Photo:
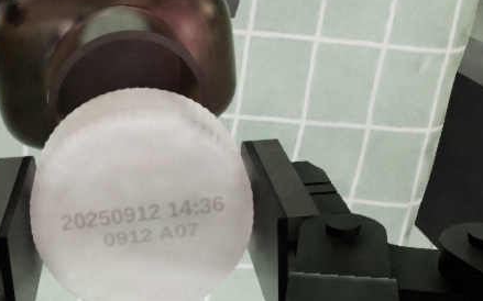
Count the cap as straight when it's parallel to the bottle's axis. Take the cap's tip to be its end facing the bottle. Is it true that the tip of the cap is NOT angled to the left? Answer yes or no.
yes
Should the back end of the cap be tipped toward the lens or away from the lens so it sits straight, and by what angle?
Away from the lens, 2.2°
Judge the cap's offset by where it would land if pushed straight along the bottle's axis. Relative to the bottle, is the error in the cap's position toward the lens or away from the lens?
Away from the lens
